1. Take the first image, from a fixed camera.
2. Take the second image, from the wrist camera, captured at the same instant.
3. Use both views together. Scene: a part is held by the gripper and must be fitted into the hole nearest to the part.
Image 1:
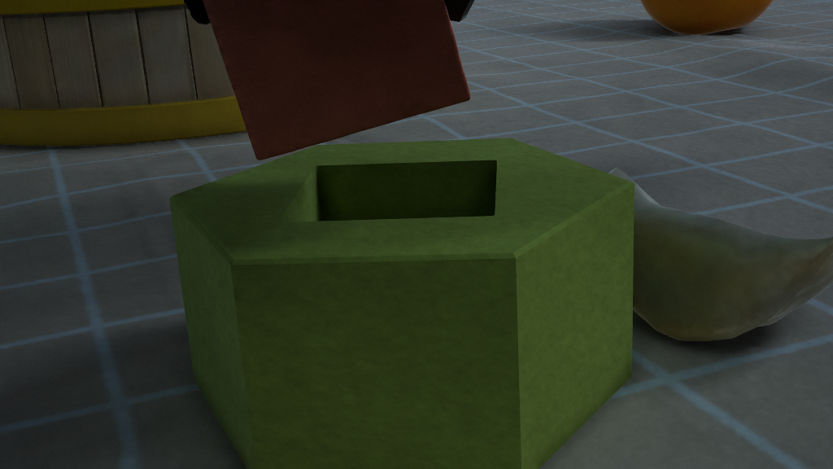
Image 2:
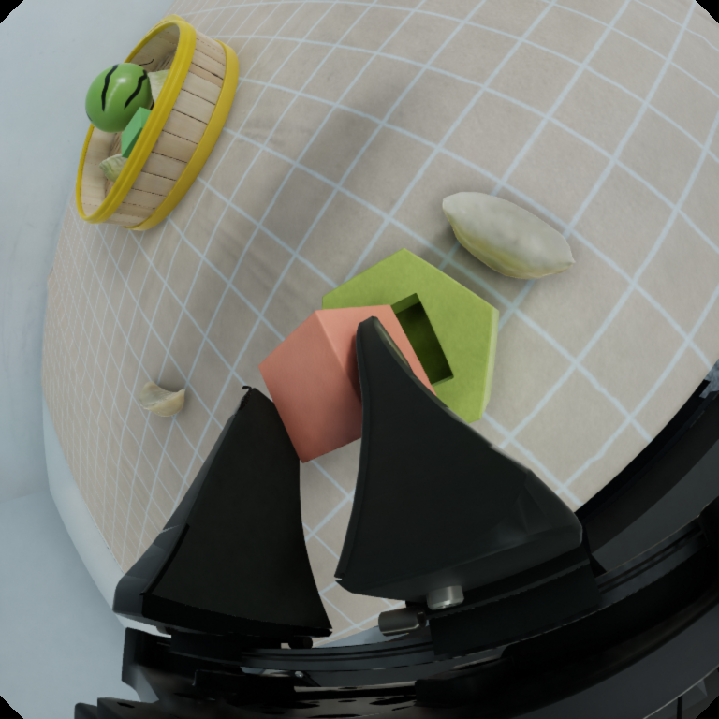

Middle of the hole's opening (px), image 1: (396, 188)
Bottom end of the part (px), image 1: (369, 113)
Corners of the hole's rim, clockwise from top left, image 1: (315, 165), (497, 159), (495, 216), (277, 222)
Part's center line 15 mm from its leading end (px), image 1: (342, 27)
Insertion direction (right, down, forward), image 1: [0.06, 0.95, 0.32]
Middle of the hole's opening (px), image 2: (395, 352)
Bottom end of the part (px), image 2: (378, 371)
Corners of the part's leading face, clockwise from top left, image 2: (329, 350), (389, 303), (438, 396), (368, 430)
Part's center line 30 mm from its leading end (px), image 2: (318, 390)
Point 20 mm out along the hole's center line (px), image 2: (375, 357)
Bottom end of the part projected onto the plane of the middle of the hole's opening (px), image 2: (393, 366)
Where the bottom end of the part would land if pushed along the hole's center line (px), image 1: (374, 195)
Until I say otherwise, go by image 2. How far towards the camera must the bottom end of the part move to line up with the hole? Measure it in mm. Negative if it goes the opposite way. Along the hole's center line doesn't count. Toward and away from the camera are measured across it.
+2.6
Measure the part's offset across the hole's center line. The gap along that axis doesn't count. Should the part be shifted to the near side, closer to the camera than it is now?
Yes
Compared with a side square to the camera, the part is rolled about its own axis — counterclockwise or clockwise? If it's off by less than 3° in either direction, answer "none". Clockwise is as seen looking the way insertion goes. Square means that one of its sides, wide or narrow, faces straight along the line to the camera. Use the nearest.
Counterclockwise
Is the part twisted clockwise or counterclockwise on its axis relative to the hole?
Counterclockwise
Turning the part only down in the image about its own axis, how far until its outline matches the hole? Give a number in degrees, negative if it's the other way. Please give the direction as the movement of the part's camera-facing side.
+5.1
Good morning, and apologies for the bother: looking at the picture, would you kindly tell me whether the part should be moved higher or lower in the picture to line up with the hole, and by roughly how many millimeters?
Higher, by 4.8 mm
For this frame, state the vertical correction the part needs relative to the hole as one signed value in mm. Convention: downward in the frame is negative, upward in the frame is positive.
+4.8 mm
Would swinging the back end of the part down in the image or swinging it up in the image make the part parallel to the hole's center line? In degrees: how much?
Up, 0.9°
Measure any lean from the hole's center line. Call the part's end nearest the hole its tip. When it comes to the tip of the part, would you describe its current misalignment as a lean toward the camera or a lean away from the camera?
Toward
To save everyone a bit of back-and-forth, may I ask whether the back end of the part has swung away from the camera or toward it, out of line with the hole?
Away
